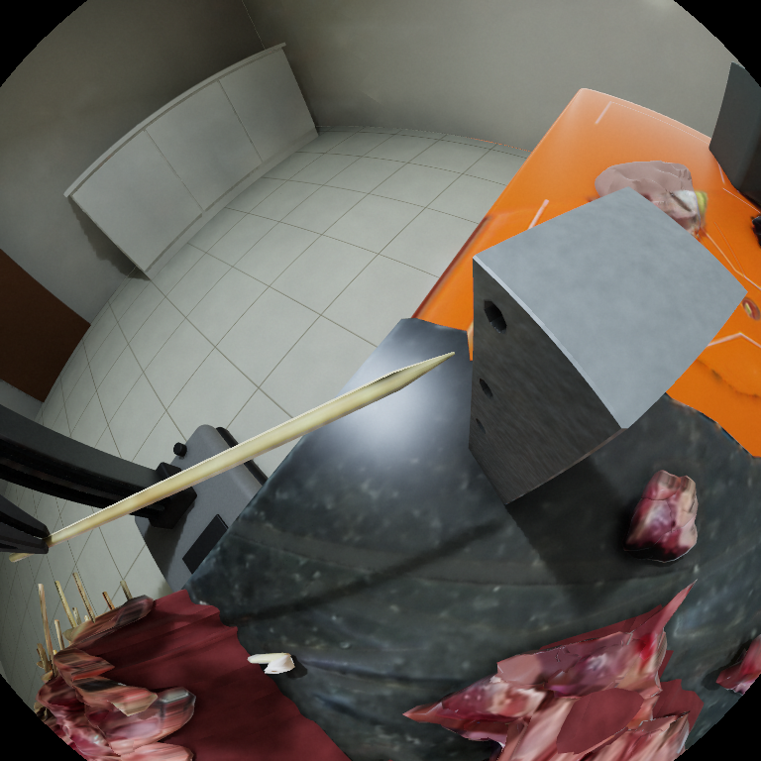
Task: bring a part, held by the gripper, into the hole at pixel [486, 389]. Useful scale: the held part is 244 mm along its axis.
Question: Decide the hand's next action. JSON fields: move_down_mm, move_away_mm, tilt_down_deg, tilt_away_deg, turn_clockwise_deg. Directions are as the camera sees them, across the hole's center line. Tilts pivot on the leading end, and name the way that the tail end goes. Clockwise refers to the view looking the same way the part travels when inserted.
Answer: {"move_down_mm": 11.6, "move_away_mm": -4.6, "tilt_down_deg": 4, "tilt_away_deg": 0, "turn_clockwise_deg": 0}
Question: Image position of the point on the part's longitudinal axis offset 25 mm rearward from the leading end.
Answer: [363, 396]
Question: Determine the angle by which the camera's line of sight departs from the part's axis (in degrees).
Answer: 75.8
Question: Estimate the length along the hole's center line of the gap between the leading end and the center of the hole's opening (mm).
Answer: 1.0
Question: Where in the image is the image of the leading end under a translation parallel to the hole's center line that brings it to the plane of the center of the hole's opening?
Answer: [457, 350]
